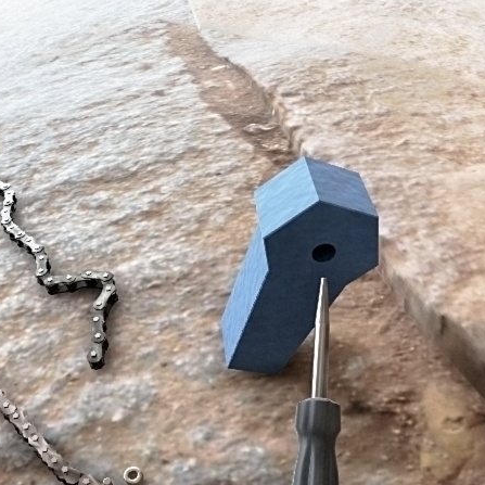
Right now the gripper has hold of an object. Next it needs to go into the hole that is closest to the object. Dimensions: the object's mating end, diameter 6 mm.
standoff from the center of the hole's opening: 14 mm
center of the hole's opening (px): [323, 253]
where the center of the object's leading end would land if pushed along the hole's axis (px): [317, 256]
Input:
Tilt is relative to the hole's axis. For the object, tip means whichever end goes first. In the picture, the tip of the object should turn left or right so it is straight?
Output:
left
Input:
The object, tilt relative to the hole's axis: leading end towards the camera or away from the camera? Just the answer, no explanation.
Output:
towards
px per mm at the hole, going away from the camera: 1.7
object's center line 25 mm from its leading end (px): [321, 336]
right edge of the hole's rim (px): [335, 249]
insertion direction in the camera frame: [-0.22, -0.66, 0.71]
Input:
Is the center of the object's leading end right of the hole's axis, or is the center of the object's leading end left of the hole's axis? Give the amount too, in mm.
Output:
3 mm left
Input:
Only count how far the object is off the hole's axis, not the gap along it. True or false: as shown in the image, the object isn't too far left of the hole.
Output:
False
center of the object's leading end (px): [324, 278]
